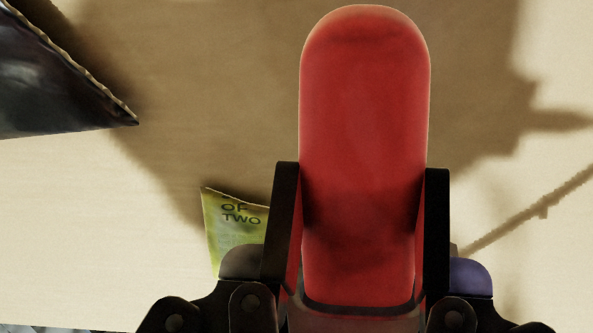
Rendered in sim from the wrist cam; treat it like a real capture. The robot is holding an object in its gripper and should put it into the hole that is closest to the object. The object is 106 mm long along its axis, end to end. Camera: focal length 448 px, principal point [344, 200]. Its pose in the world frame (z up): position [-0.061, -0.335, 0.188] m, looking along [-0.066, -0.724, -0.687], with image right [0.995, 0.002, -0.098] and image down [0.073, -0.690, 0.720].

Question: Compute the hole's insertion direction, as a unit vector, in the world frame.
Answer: [0.00, -1.00, 0.00]
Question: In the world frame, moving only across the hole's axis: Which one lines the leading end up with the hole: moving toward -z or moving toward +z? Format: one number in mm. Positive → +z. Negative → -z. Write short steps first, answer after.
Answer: Move to the right ≈ 0.5 mm, along [1.00, 0.00, -0.04]
Move away from the viewer ≈ 0.3 mm, along [-0.04, 0.00, -1.00]
z: 0.5 × -0.04 + 0.3 × -1.0 = -0.3 mm
=> -0.3
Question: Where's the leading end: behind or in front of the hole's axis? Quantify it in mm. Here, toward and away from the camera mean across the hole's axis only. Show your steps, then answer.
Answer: Leading end at [358, 286], hole at [359, 287]
Gap along the axis ≈ 1.1 mm
Pushed straight in, it lands at [358, 288]
Its miss has a component of 0.7 px toward the viewer
Scale that way ≈ 2.15 px/mm
Offset = 0.7 / 2.15 = 0.3 mm
=> 0.3 mm in front
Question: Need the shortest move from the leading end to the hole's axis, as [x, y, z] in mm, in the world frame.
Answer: [0.5, 0.0, -0.4]
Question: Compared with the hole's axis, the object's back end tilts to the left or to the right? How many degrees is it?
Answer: 1° left
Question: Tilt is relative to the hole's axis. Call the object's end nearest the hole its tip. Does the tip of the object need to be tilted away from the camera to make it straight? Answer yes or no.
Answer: yes
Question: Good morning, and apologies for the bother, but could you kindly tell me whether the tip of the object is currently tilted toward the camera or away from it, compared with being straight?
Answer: Toward
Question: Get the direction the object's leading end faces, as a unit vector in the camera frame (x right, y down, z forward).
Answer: [0.00, 0.76, 0.65]
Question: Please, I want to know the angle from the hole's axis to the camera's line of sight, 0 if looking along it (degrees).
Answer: 33
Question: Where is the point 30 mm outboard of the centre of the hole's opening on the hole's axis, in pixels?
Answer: [361, 240]
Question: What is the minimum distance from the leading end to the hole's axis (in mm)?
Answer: 0.6
